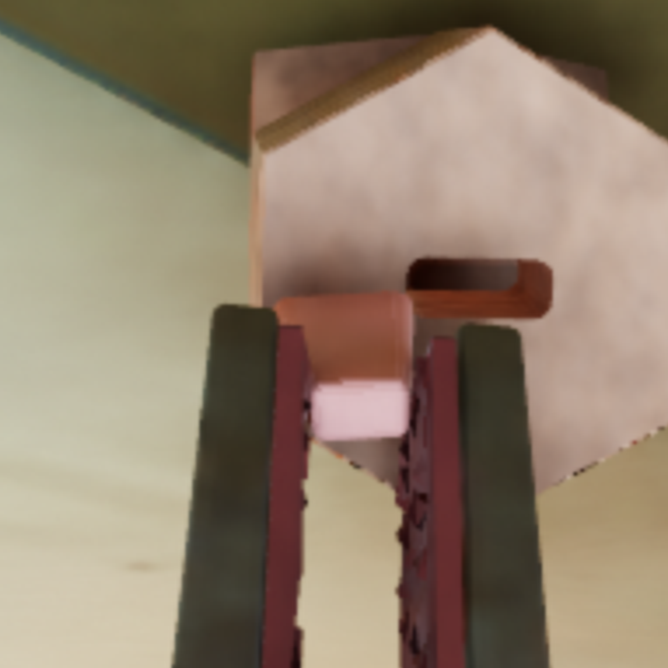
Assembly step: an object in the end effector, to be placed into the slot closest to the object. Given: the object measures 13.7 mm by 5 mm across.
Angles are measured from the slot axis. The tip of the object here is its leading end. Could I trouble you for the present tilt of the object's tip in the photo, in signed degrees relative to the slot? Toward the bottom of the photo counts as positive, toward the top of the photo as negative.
-4.5°
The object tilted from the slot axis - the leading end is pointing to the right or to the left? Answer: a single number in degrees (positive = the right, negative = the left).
1.5
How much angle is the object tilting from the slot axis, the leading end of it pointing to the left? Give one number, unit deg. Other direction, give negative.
-1.5
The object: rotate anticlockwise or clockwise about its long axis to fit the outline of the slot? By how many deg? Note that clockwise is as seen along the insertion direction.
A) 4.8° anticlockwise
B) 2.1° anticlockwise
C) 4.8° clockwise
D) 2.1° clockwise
C
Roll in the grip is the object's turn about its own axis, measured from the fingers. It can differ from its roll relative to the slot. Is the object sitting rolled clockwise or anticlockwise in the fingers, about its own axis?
anticlockwise
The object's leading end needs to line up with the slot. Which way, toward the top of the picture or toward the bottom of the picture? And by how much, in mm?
up, 2.3 mm
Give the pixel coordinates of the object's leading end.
(342, 315)
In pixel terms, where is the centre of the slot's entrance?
(479, 288)
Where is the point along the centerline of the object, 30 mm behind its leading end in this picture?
(357, 399)
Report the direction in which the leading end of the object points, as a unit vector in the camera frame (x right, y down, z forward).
[-0.03, -0.29, 0.96]
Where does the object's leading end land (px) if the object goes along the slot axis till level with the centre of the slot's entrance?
(341, 312)
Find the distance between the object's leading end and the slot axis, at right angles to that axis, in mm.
14.1 mm
